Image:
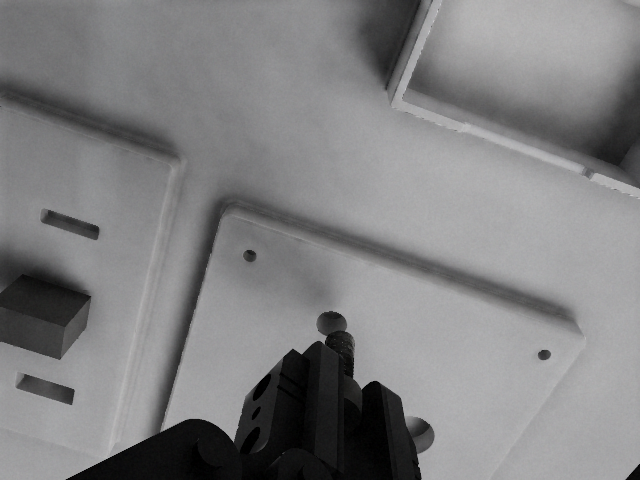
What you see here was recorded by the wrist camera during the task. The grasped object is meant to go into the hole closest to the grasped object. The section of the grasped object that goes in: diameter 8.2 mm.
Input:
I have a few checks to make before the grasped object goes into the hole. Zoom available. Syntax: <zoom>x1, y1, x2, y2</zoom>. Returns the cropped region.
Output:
<zoom>290, 280, 390, 380</zoom>
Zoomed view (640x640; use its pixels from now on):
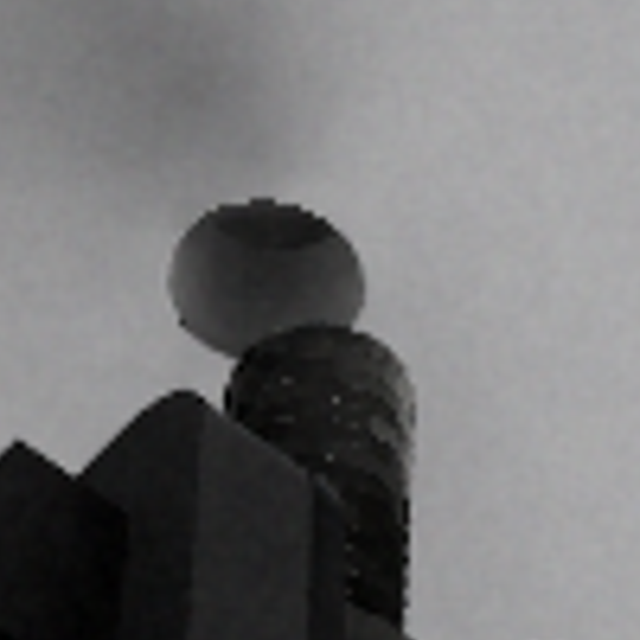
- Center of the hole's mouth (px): (265, 285)
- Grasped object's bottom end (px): (319, 397)
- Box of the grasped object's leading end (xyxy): [223, 318, 415, 475]
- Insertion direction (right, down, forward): [0.08, -0.44, 0.90]
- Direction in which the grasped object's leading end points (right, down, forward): [0.08, -0.44, 0.90]
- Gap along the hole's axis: 1.0 cm
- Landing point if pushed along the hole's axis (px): (329, 262)
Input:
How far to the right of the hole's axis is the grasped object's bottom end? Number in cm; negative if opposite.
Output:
0.3
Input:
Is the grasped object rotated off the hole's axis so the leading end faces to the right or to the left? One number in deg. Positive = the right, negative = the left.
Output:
0
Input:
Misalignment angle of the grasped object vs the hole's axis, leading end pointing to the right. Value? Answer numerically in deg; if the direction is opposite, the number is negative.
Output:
0
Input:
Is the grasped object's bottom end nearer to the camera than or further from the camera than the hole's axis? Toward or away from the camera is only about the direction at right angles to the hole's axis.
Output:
Nearer
